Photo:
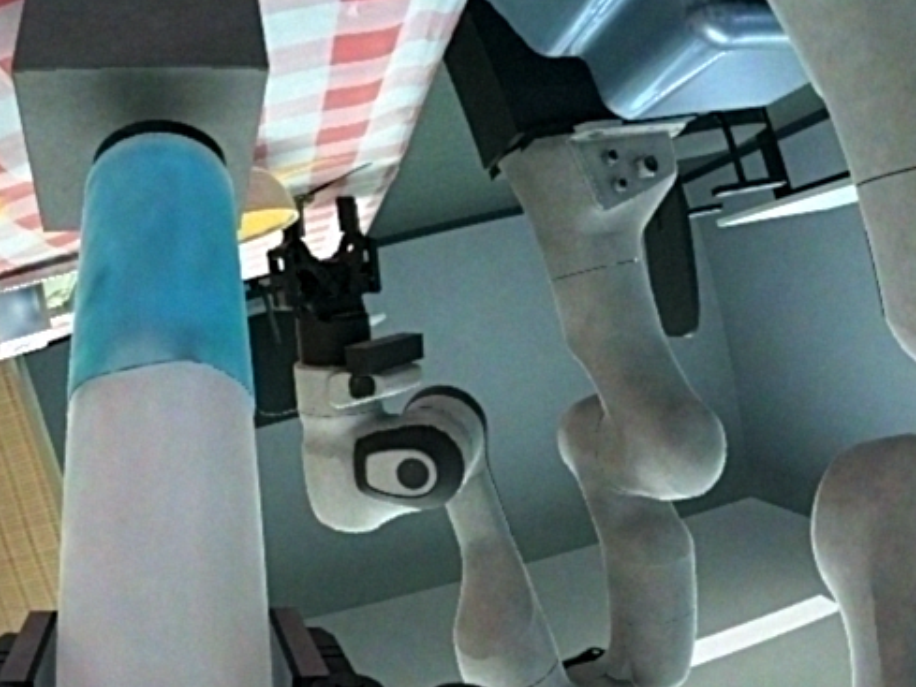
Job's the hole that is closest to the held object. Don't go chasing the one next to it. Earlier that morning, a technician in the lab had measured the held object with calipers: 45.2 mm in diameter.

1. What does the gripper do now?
Tilt the held object's rear end 10.3° away from the camera, pivoting on its leading end. Shift the held object 16 mm away from the camera. Then slide it straight in.
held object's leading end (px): (158, 185)
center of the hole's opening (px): (158, 166)
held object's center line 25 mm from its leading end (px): (158, 239)
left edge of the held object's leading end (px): (89, 187)
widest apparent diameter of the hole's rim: 134 px
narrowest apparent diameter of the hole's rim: 87 px
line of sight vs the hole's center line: 47.9°
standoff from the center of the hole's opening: 22 mm
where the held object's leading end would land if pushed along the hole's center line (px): (158, 135)
